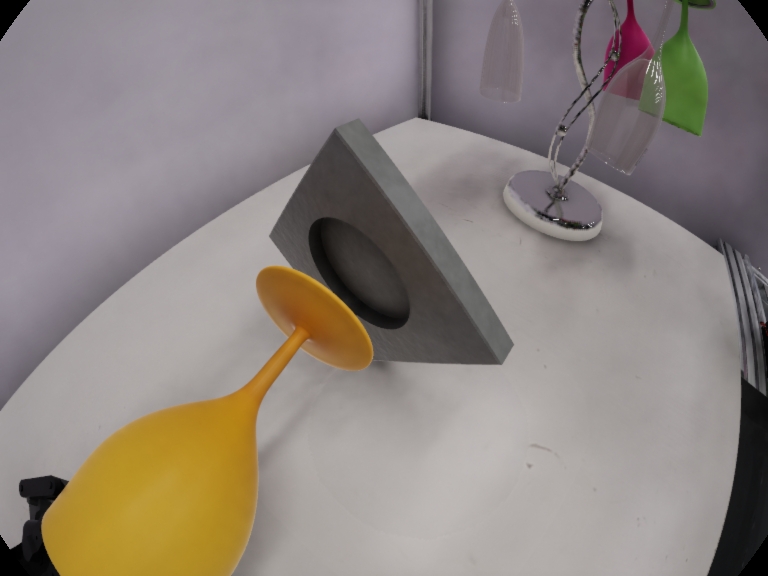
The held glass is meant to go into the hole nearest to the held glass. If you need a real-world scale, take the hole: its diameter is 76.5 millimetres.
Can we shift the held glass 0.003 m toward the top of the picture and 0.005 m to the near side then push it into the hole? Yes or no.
No. Swing the held glass's back end 8° toward the top of the picture and 9° to the far side, pivoting on its leading end. Then make that move, and push it straight in.
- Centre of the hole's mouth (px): (354, 277)
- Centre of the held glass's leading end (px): (311, 321)
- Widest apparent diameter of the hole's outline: 137 px
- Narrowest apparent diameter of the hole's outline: 64 px
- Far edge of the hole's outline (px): (335, 294)
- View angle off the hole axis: 63°
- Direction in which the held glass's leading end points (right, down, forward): [0.46, -0.64, 0.61]

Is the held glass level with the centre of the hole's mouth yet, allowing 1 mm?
No
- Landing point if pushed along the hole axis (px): (354, 283)
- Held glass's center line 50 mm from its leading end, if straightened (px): (241, 385)
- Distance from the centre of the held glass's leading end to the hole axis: 0.006 m
